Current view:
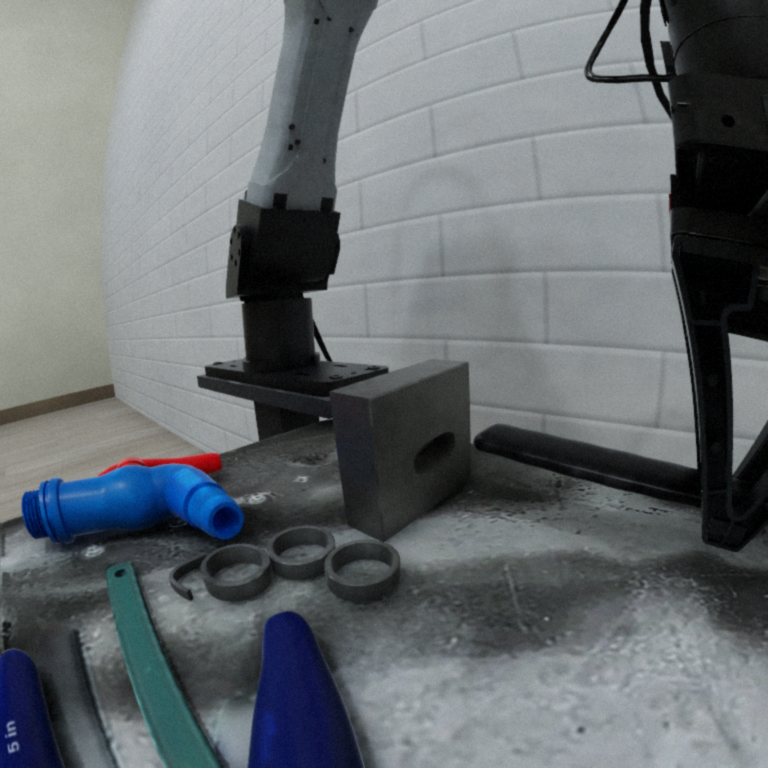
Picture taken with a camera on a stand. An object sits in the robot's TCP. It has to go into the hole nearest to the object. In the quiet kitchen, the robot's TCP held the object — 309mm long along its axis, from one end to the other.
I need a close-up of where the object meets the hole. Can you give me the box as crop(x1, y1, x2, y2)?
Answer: crop(320, 300, 620, 600)
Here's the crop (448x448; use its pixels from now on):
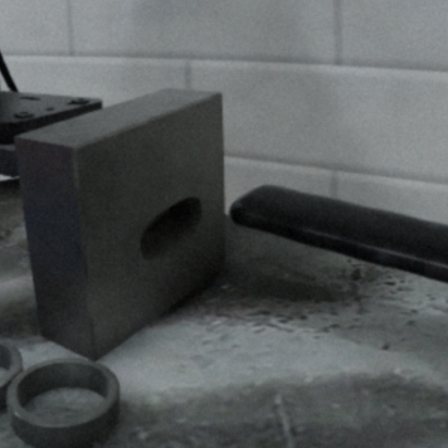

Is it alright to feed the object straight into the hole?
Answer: Not yet. Tilt the object's rear end 3 degrees toward the top of the picture and 3 degrees toward the viewer, pivoting on its leading end. Move the object 10.1 mm toward the bottom of the picture and 5.0 mm toward the viewer. Then guide it straight in.

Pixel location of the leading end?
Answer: [243, 200]

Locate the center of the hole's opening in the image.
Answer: [173, 227]

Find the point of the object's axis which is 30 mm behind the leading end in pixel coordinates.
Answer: [361, 230]

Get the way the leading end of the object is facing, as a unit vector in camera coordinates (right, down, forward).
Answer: [-0.75, -0.17, 0.64]

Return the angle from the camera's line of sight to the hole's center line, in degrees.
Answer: 57 degrees

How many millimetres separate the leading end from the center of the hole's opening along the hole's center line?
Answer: 14.8 mm

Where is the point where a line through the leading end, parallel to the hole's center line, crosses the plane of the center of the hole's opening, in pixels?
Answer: [192, 190]

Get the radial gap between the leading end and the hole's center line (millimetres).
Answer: 11.3 mm
